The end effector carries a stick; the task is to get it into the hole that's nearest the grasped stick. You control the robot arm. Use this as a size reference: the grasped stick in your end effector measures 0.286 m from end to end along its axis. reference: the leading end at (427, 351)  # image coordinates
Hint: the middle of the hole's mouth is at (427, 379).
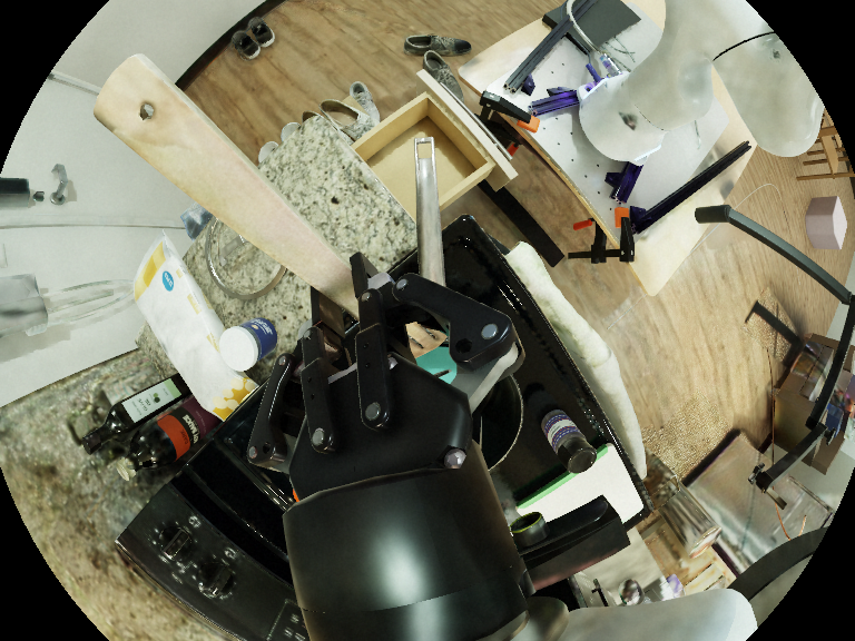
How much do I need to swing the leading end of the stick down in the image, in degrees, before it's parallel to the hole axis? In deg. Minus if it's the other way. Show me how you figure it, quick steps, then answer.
Leading end at (427, 351)
50 mm back along its center line: (403, 332)
If it were straight, that would be at (416, 343)
The difference has a component of 11.4 px up in the image
At about 1.29 px/mm, that's 11.4 / 1.29 = 8.8 mm
Its tail end leans asin(8.8 / 50) = 10° that way, so its leading end points down in the image
Answer: -10
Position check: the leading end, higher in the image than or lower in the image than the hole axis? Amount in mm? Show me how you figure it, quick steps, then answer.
Leading end at (427, 351), hole at (427, 379)
Gap along the axis ≈ 82.9 mm
Pushed straight in, it lands at (438, 360)
Its miss has a component of 19.4 px up in the image
Scale that way ≈ 0.85 px/mm
Offset = 19.4 / 0.85 = 22.8 mm
Answer: higher, 22.8 mm
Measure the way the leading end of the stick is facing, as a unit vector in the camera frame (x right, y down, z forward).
[0.37, 0.38, 0.85]
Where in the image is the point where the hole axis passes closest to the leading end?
(413, 376)
